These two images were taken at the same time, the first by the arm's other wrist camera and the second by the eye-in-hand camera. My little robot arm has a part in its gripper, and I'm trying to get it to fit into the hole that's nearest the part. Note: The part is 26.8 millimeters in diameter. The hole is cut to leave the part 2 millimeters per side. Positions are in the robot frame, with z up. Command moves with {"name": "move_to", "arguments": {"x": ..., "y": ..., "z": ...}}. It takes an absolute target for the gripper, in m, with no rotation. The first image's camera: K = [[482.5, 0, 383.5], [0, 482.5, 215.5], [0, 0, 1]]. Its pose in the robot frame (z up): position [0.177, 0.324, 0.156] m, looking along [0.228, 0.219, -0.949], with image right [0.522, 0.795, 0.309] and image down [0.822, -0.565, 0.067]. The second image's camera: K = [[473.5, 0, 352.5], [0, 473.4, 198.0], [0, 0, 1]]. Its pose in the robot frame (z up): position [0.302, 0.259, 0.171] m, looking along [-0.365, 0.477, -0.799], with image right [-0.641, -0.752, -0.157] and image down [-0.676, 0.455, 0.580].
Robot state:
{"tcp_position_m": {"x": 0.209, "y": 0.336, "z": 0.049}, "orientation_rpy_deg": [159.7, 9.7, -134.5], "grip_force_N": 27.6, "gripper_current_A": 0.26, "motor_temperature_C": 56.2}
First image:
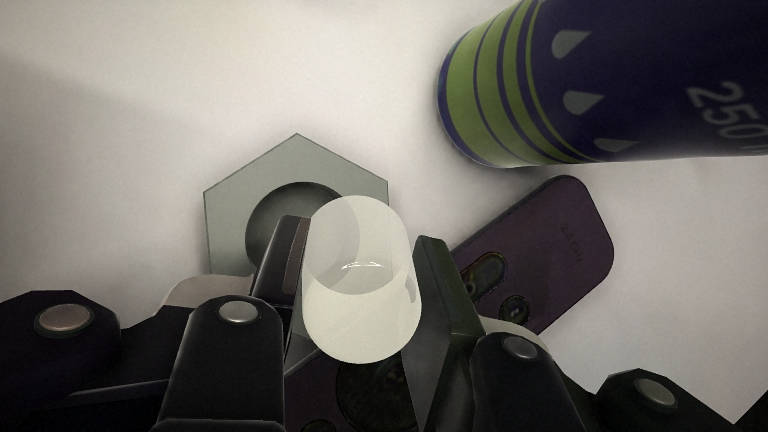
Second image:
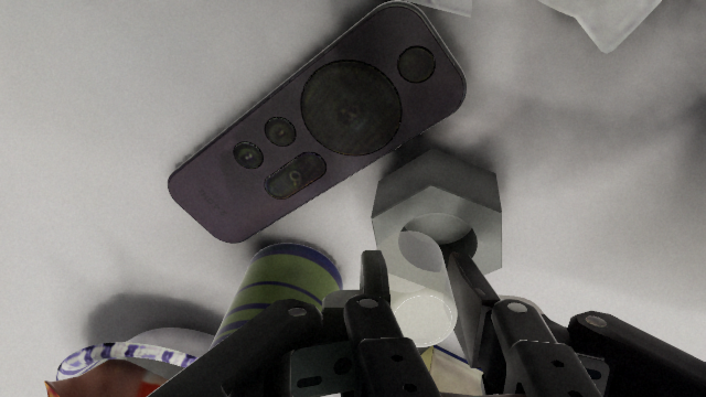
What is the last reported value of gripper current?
0.26 A

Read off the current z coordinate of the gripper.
0.049

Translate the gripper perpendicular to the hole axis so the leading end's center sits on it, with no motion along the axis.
{"name": "move_to", "arguments": {"x": 0.202, "y": 0.327, "z": 0.049}}
